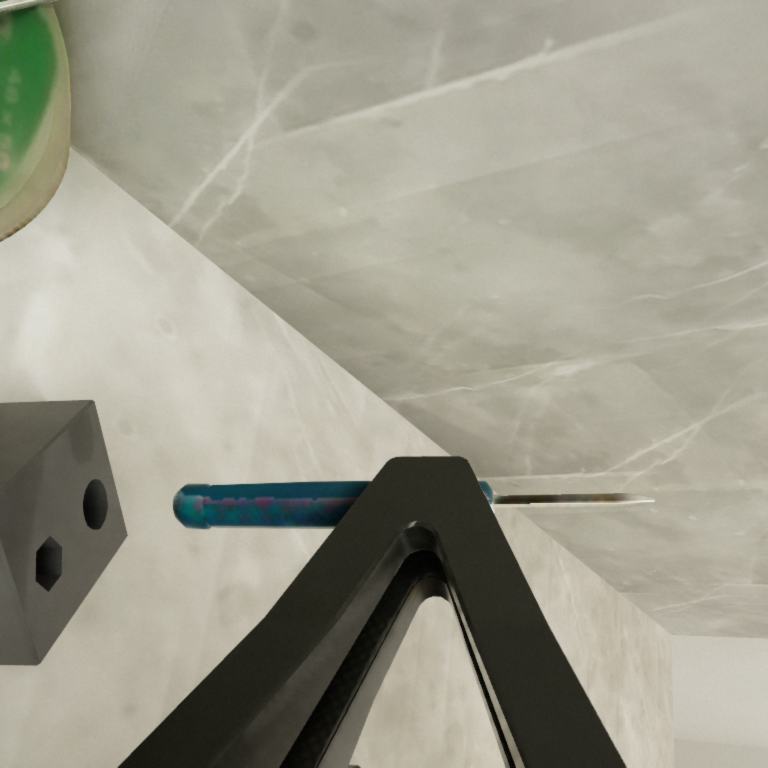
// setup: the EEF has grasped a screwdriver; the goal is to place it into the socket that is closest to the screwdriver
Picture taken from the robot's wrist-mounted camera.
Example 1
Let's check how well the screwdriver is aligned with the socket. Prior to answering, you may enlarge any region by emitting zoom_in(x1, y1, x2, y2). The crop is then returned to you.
zoom_in(30, 330, 340, 640)
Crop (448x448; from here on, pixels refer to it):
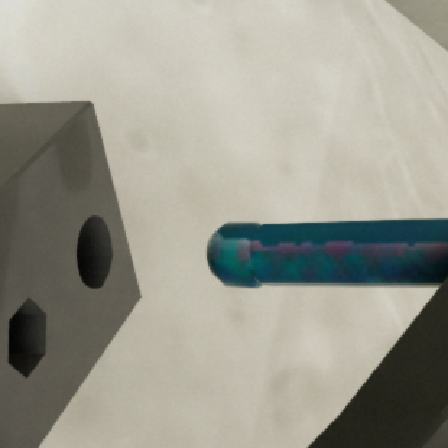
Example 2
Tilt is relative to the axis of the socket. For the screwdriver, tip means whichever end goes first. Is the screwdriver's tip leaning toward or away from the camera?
It's leaning away from the camera.
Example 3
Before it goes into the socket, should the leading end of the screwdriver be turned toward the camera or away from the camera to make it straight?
toward
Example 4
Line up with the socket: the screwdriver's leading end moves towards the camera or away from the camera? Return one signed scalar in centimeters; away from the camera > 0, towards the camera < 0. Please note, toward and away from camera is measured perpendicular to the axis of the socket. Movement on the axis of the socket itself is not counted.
0.0
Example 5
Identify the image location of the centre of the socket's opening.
(94, 252)
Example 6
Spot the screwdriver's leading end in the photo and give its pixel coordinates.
(213, 254)
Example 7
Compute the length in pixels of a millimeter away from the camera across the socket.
3.9
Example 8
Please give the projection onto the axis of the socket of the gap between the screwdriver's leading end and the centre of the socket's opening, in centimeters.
1.5
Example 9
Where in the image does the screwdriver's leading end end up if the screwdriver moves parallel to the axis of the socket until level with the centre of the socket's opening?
(94, 256)
